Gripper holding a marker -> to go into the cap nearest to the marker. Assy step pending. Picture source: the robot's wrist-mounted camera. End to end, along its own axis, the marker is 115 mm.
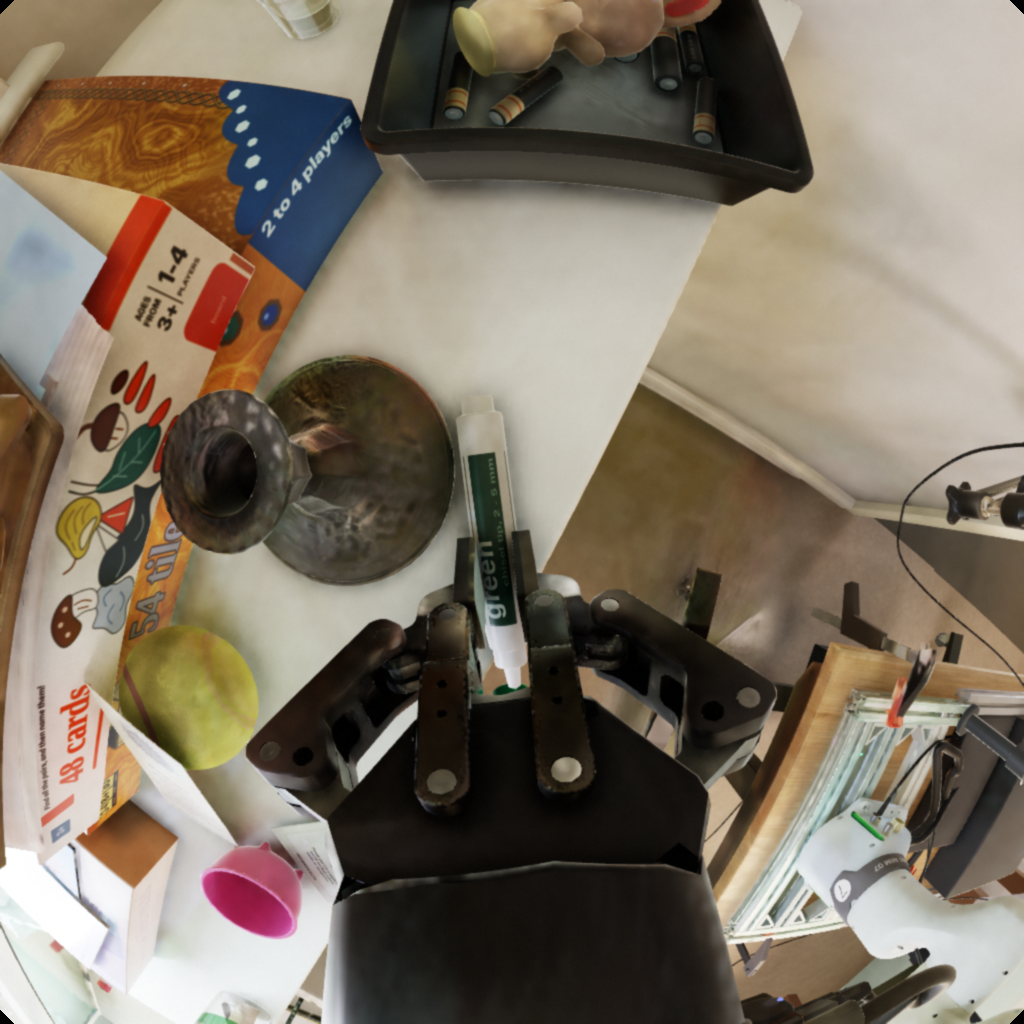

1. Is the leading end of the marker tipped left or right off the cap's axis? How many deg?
Right, 0.2°

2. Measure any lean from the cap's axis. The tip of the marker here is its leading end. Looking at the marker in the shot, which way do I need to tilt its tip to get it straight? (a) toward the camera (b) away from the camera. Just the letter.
a

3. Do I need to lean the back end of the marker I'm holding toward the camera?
No.

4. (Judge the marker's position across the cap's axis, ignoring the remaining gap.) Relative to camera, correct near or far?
Far

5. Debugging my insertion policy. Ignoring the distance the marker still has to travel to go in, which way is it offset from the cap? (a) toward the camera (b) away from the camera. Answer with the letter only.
a

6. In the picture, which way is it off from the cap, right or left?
right

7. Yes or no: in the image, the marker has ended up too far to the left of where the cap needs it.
No
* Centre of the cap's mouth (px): (510, 690)
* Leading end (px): (515, 689)
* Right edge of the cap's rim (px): (526, 688)
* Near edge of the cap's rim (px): (511, 697)
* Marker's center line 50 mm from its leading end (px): (499, 570)
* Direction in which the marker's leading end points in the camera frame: [0.12, 0.99, 0.11]
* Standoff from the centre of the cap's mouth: 1.2 mm
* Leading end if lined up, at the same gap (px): (510, 687)
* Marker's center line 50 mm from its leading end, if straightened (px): (499, 570)
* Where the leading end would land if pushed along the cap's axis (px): (515, 692)
